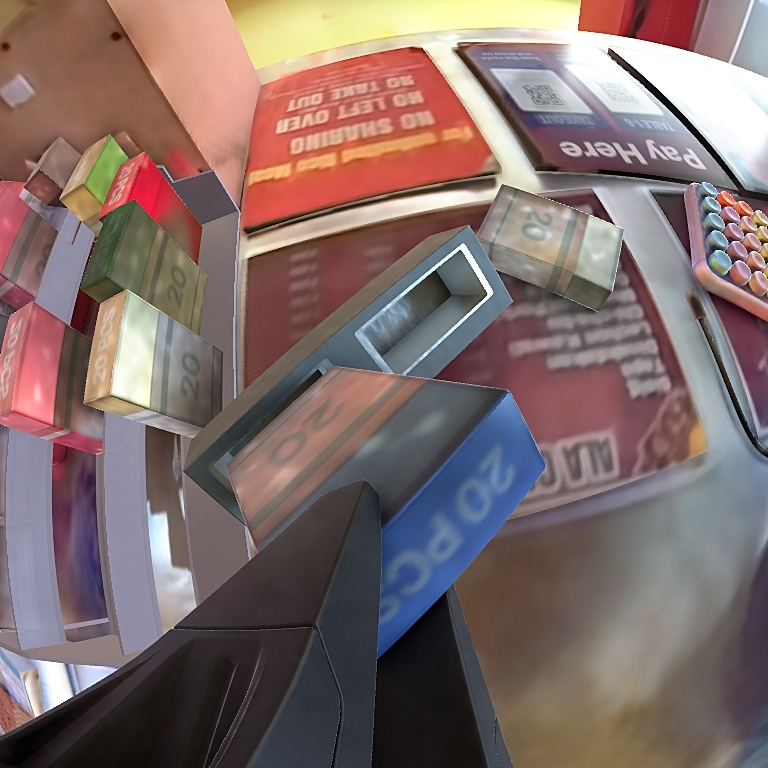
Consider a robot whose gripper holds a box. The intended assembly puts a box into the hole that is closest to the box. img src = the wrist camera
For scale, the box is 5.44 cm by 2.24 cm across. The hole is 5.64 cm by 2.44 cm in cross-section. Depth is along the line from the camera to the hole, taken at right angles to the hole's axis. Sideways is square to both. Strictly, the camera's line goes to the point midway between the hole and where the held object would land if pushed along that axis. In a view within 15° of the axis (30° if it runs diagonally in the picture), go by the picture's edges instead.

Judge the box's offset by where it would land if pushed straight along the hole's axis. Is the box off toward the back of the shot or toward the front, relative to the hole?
Toward the front
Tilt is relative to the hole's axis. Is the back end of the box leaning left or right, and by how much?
Right, 7.9°
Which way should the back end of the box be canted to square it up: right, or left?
It should be canted left.
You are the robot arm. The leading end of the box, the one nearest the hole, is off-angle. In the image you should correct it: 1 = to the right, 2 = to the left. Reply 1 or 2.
1
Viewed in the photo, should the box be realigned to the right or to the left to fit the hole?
Left
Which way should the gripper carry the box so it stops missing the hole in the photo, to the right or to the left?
It should carry it to the left.
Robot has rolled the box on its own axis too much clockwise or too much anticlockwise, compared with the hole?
clockwise
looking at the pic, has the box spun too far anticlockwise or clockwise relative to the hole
clockwise
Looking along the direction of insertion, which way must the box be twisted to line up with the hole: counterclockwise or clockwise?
counterclockwise
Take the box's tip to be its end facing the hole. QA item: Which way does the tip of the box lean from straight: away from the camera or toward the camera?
The tip leans 2.4° away from the camera.
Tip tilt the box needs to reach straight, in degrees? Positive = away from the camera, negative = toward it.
-2.4°
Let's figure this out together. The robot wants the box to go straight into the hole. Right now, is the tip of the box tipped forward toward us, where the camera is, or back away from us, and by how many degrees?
Back away from us, 2.4 degrees.
